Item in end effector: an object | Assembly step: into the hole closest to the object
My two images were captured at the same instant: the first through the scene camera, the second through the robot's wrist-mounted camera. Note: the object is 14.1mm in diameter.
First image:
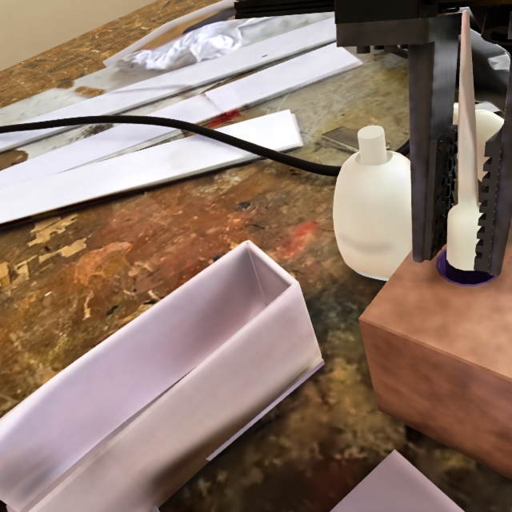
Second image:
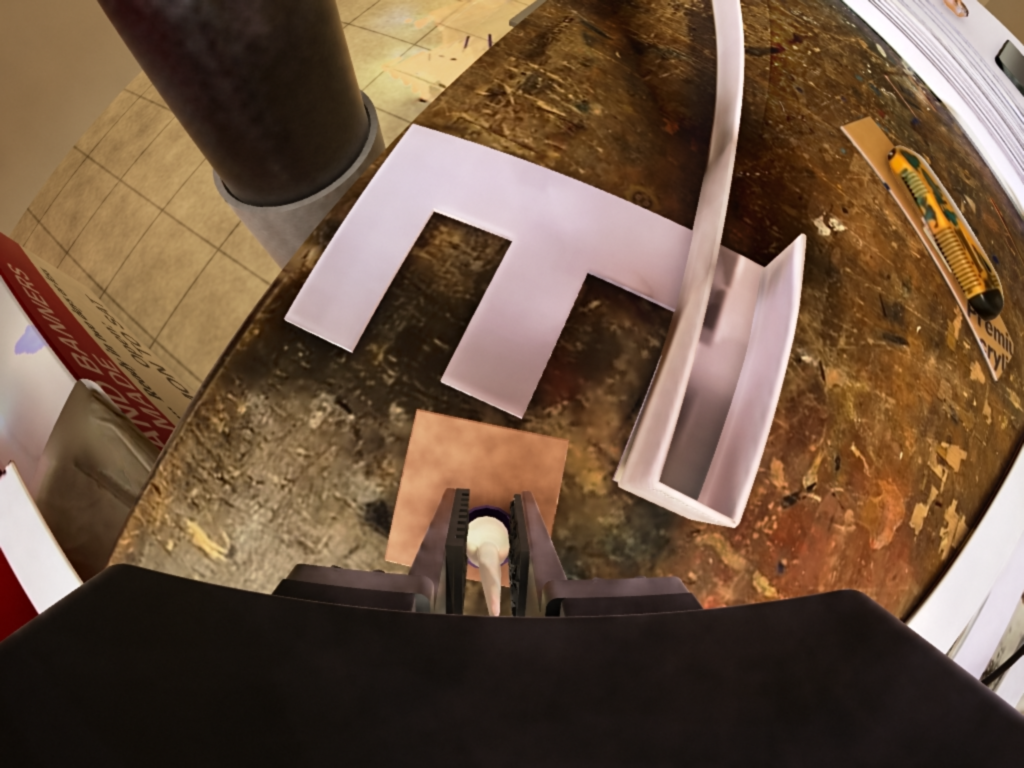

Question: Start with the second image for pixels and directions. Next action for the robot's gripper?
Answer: Swing the object's tail end 5 deg toward the top of the picture, pivoting on its leading end. Then push it straight in.
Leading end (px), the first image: [469, 256]
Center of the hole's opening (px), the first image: [469, 263]
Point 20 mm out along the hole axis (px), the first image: [468, 217]
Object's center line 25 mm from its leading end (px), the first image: [468, 192]
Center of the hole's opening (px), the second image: [486, 537]
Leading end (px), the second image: [486, 538]
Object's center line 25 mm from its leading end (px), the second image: [487, 553]
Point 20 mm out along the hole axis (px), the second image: [486, 543]
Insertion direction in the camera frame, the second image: [-0.05, 0.22, 0.97]
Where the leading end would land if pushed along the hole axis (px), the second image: [486, 537]
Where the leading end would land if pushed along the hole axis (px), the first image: [469, 263]
